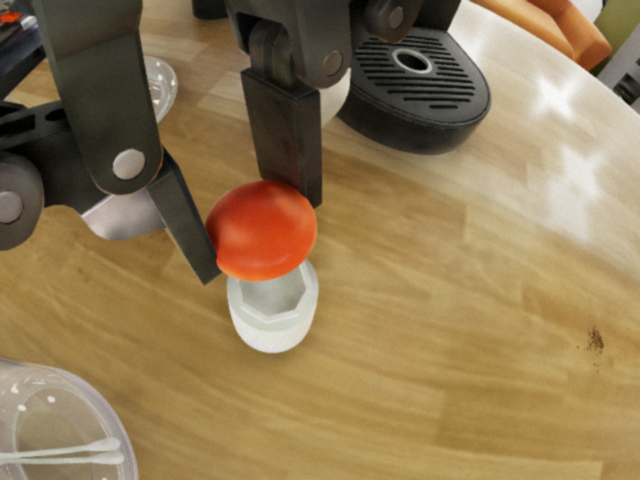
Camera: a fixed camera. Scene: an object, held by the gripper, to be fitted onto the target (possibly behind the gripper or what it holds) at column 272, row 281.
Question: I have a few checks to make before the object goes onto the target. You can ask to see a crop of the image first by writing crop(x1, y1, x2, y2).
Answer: crop(190, 150, 420, 380)
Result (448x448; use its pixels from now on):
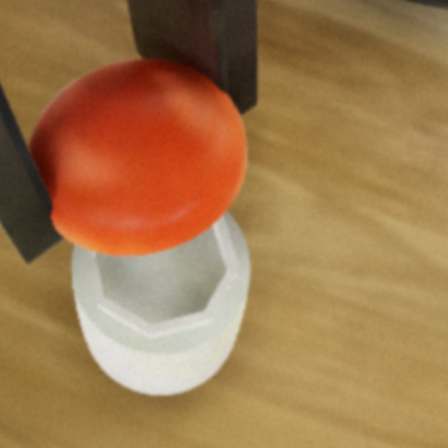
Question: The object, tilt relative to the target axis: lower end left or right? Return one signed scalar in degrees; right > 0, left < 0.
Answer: 8
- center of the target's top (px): [161, 256]
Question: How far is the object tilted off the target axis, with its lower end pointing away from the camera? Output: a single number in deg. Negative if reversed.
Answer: -12
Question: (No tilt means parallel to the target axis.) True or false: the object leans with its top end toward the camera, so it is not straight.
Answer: False
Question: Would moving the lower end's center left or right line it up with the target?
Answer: right
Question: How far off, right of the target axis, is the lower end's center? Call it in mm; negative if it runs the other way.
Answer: -3
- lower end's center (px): [138, 161]
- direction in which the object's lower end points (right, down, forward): [0.02, 0.58, 0.81]
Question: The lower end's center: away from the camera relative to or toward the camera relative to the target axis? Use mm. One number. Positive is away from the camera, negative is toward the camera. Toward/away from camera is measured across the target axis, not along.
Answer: 9
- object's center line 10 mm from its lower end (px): [125, 112]
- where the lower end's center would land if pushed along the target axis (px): [140, 202]
